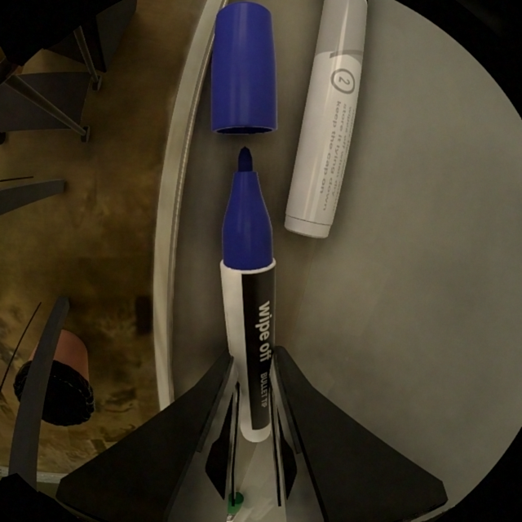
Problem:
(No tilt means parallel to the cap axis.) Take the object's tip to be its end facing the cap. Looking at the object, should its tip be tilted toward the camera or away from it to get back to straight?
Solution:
toward
